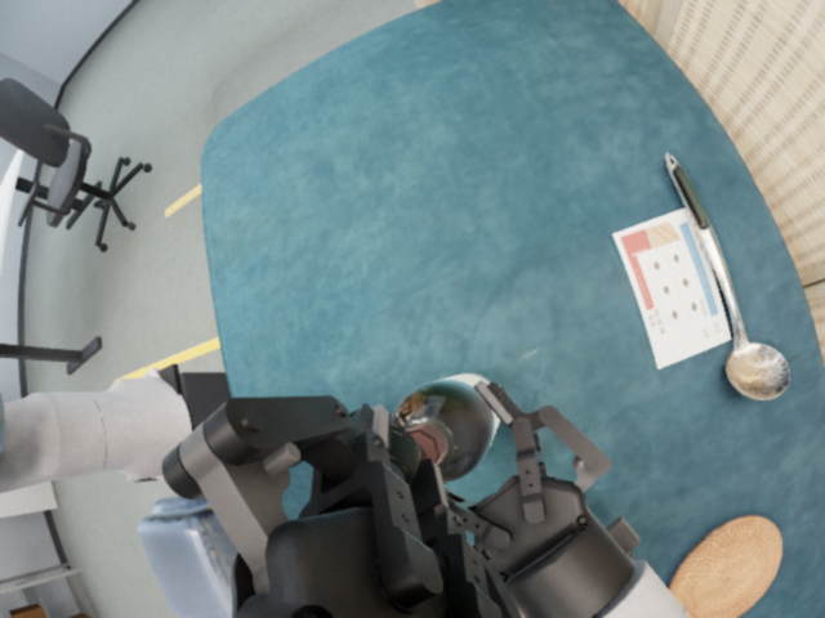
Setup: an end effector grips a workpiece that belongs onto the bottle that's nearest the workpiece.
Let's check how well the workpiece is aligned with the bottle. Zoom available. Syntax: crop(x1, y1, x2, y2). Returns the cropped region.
crop(340, 390, 480, 530)
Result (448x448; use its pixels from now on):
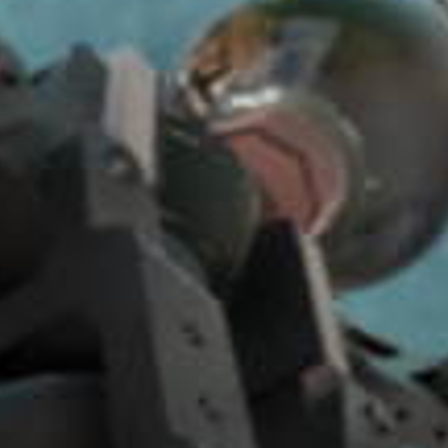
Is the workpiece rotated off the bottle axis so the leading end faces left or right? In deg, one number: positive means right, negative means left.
-2
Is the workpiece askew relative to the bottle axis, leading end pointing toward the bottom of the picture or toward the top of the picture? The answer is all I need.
Up
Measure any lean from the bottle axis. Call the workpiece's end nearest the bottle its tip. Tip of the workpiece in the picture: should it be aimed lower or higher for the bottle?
lower
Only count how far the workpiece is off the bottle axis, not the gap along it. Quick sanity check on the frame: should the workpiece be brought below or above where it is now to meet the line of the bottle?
Below
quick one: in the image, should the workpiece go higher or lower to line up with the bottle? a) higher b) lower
b
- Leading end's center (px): (160, 187)
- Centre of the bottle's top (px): (244, 198)
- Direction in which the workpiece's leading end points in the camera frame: [0.23, -0.34, 0.91]
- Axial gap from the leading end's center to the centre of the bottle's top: 17 mm
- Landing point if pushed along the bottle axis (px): (197, 164)
